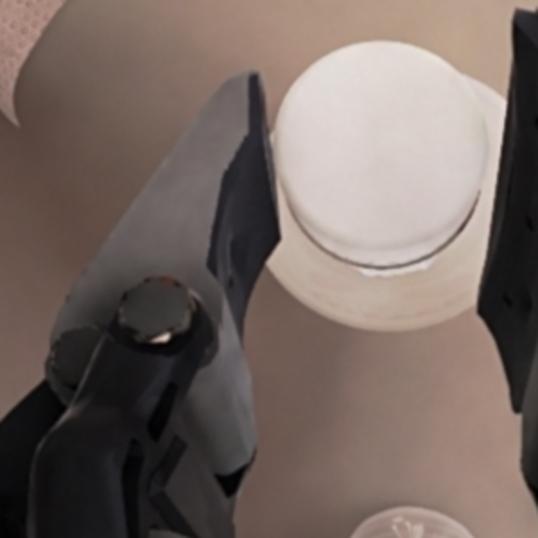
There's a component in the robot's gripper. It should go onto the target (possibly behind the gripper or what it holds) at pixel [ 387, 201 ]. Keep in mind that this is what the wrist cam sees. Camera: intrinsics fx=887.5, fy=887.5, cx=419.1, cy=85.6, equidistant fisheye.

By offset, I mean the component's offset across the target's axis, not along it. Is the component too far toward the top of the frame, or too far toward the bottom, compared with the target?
Too far toward the top
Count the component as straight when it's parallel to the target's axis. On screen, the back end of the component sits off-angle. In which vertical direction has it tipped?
Up
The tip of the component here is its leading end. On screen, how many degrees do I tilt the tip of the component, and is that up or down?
13°, up
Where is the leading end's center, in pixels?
(382, 171)
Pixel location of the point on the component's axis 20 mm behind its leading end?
(379, 141)
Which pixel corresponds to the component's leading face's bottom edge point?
(381, 271)
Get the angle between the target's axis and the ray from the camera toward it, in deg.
3°
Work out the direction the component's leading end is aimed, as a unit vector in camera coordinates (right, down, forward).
[-0.02, 0.30, 0.95]
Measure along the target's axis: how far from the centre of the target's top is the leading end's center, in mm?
Can't tell exactly when looking along the axis: roughly 2 to 18 mm. A side view would settle it.
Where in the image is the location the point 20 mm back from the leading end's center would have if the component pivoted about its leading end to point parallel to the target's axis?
(382, 174)
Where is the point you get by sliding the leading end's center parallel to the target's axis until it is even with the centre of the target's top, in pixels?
(382, 170)
